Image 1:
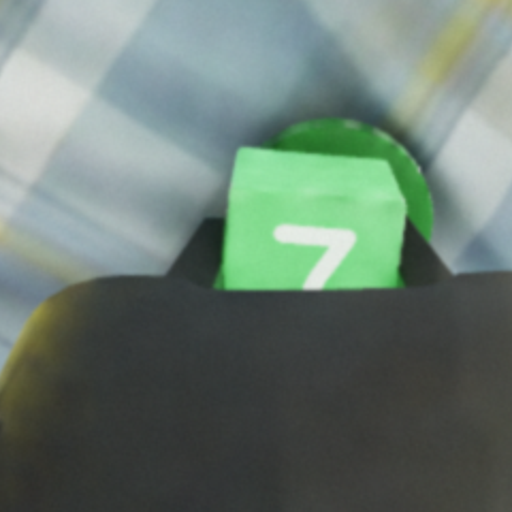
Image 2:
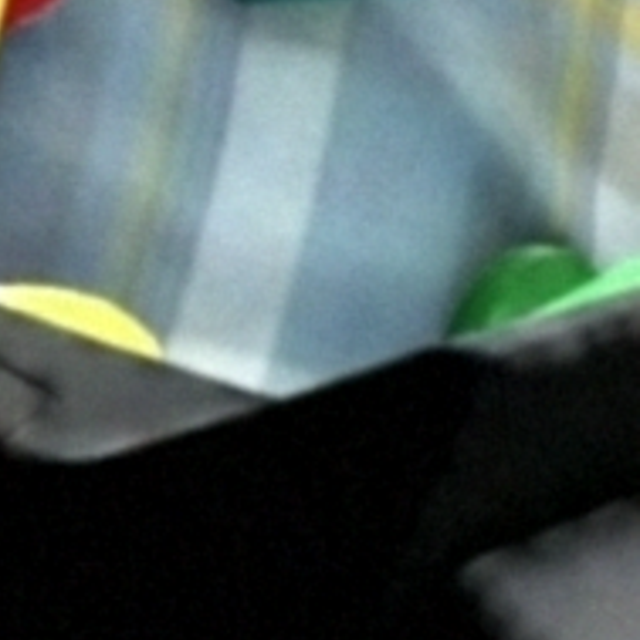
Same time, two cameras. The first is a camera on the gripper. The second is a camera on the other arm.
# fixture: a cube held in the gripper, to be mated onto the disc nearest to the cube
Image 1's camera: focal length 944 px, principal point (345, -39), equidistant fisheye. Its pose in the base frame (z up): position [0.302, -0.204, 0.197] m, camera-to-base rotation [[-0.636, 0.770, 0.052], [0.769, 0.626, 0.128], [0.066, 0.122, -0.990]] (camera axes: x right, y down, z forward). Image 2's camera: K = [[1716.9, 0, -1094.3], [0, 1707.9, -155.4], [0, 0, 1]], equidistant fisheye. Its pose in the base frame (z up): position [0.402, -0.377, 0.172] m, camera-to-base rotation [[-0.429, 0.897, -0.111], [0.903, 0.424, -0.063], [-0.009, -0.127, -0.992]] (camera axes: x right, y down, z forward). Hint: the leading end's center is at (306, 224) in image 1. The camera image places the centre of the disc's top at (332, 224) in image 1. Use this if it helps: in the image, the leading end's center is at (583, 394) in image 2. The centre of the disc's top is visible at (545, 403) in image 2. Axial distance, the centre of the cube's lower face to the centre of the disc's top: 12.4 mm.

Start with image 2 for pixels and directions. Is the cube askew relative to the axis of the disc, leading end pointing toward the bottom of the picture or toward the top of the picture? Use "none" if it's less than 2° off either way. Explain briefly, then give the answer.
Leading end at (583, 394)
10 mm back along its center line: (636, 396)
If it were straight, that would be at (636, 401)
The difference has a component of 5.3 px toward the top of the picture
At about 7.71 px/mm, that's 5.3 / 7.71 = 0.7 mm
Its back end leans asin(0.7 / 10) = 4° that way, so its leading end points toward the bottom of the picture
So: Down
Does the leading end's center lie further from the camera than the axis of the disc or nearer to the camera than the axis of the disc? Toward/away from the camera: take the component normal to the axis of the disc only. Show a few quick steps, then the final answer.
Image 2: leading end at (583, 394), disc at (545, 403)
Image 1: leading end at (306, 224), disc at (332, 224)
Let g be the gap along the axis, d the offset away from image 2's camera, and s the offset downward in image 2
s ≈ -2.0 mm
In image 2 it looks 5.7 mm out along the axis: 0.82 g + 0.57 d = 5.7
In image 1 it looks -5.2 mm across the axis (right is positive): 0.82 d - 0.58 s = -5.2
Solving: g = 12.3 mm, d = -7.8 mm
So: Nearer
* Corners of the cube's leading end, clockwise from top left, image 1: (238, 145), (388, 158), (372, 297), (226, 285)
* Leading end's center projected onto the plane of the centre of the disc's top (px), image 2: (521, 384)
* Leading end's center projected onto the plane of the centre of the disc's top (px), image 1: (304, 201)
